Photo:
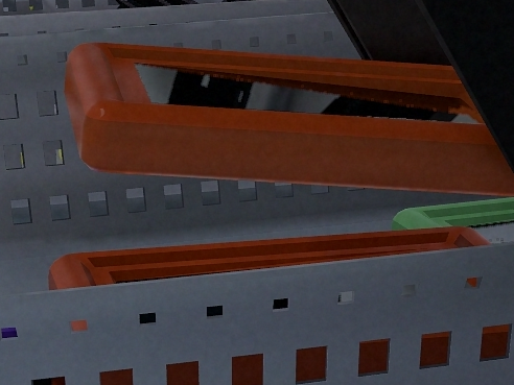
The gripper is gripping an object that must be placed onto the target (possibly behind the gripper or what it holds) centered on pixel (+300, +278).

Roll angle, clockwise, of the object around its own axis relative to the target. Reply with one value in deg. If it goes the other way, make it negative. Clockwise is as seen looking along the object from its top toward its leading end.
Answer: 4
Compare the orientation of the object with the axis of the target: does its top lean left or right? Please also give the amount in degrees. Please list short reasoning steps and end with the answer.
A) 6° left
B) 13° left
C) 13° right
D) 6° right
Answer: Leading end at (311, 146)
10 mm back along its center line: (316, 101)
If it were straight, that would be at (310, 101)
The difference has a component of 5.1 px right
At about 4.63 px/mm, that's 5.1 / 4.63 = 1.1 mm
Its top leans asin(1.1 / 10) = 6° that way, so its leading end points left
Answer: D
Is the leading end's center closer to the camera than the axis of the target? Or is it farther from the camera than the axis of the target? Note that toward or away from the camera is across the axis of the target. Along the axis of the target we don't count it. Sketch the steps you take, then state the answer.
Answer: Leading end at (311, 146), target at (300, 278)
Gap along the axis ≈ 29.7 mm
Pushed straight on, it lands at (312, 276)
Its miss has a component of 2.1 px farther from the camera
Scale that way ≈ 1.31 px/mm
Offset = 2.1 / 1.31 = 1.6 mm
Answer: farther
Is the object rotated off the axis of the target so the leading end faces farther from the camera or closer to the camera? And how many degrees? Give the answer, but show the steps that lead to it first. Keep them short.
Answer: If it were straight, the object would be seen about 77° from end-on
It's seen about 78° from end-on
Its top leans 78 - 77 = 1° farther from the camera, so its leading end points closer to the camera
Answer: 1° closer
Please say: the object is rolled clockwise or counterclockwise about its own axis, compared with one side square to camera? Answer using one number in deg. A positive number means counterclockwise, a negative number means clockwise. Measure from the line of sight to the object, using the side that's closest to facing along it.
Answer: 11
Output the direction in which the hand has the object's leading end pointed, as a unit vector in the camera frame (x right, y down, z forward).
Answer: [-0.09, 0.97, 0.22]
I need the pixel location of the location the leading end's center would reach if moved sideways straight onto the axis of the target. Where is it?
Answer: (298, 147)
